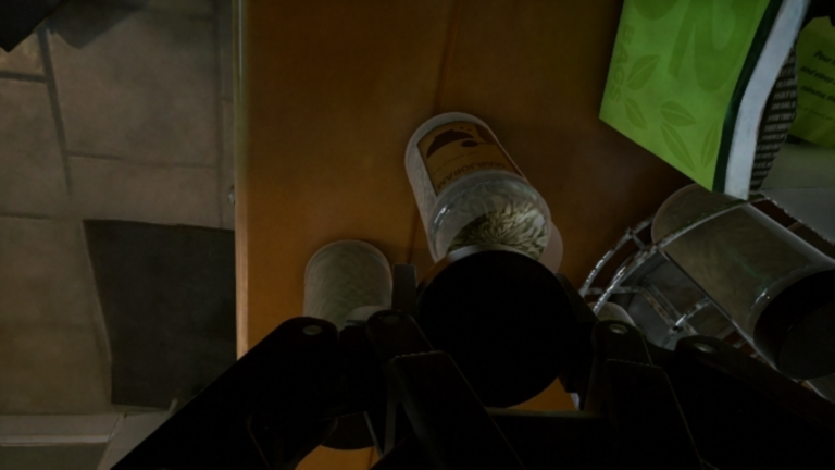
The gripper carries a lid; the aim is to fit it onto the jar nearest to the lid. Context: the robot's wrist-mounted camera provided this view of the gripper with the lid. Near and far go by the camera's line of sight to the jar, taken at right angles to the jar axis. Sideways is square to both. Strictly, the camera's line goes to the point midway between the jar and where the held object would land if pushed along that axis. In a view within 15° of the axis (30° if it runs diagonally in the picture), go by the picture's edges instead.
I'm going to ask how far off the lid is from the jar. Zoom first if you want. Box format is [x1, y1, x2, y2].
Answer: [280, 80, 640, 440]
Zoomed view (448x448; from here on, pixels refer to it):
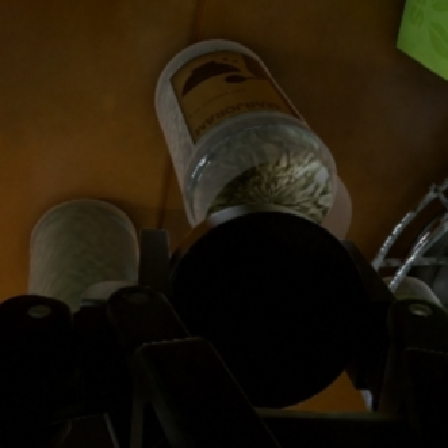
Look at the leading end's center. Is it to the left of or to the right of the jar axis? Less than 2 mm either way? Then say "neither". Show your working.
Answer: Leading end at (255, 297), jar at (266, 203)
Gap along the axis ≈ 32.2 mm
Pushed straight on, it lands at (226, 221)
Its miss has a component of 44.2 px to the left
Scale that way ≈ 3.65 px/mm
Offset = 44.2 / 3.65 = 12.1 mm
=> left
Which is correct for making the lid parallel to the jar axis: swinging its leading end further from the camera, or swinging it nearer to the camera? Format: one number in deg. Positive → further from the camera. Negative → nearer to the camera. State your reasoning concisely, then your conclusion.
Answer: Leading end at (255, 297)
10 mm back along its center line: (264, 310)
If it were straight, that would be at (266, 327)
The difference has a component of 13.1 px nearer to the camera
At about 3.29 px/mm, that's 13.1 / 3.29 = 4.0 mm
Its rear end leans asin(4.0 / 10) = 24° that way, so its leading end points further from the camera
=> -24
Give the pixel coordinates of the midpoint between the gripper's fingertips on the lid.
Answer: (242, 265)
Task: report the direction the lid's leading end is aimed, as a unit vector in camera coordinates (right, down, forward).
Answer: [-0.07, -0.13, 0.99]
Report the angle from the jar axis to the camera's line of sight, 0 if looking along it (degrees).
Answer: 36
